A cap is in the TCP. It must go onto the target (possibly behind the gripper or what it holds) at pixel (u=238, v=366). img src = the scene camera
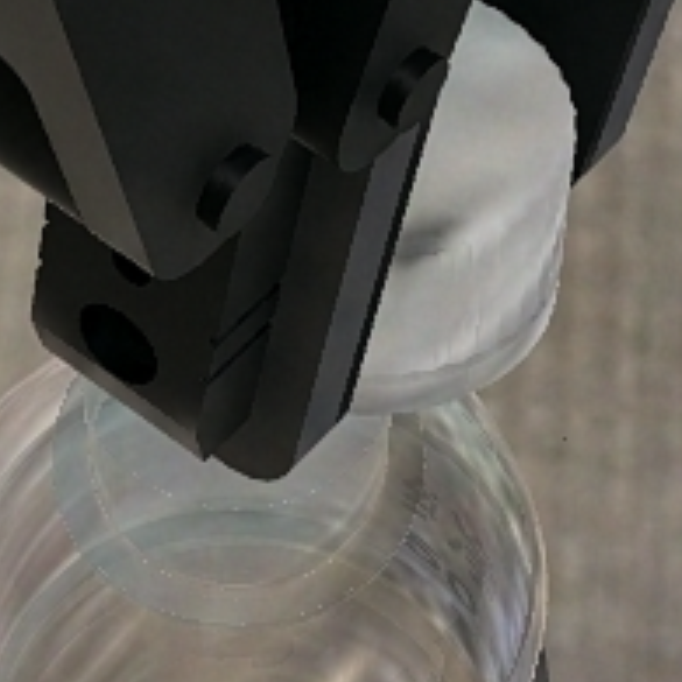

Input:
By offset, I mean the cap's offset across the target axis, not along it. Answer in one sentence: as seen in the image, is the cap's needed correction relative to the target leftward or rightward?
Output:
Its needed correction is leftward.

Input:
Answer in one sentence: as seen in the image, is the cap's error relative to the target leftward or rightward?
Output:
Its error is rightward.

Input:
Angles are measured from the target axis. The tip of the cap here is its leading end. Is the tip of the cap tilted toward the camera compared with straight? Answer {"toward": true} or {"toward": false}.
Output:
{"toward": true}
